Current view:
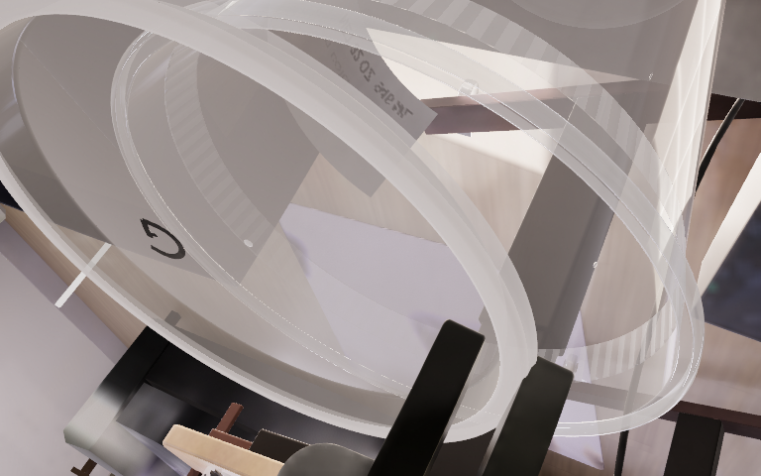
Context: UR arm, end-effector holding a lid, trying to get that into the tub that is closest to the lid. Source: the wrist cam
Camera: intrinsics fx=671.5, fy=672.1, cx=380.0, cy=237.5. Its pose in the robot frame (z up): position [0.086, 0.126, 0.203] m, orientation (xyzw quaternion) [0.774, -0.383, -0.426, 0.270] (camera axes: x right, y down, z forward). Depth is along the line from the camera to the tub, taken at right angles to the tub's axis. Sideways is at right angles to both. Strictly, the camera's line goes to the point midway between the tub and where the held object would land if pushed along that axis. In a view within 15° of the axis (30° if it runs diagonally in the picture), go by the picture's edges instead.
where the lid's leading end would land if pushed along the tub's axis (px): [267, 217]
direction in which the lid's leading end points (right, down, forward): [0.44, -0.72, 0.54]
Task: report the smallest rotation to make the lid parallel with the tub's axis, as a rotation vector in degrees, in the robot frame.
[0, -3, 0]
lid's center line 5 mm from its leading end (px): [235, 260]
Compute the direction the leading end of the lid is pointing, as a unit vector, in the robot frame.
[-0.06, 0.00, -1.00]
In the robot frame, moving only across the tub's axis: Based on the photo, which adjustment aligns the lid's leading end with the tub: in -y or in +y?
-y
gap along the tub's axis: 6.3 mm
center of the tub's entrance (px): [373, 273]
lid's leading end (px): [249, 241]
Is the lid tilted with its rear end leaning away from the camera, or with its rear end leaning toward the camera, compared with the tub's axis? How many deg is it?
3.2° toward
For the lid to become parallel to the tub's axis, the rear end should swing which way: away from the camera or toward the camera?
away
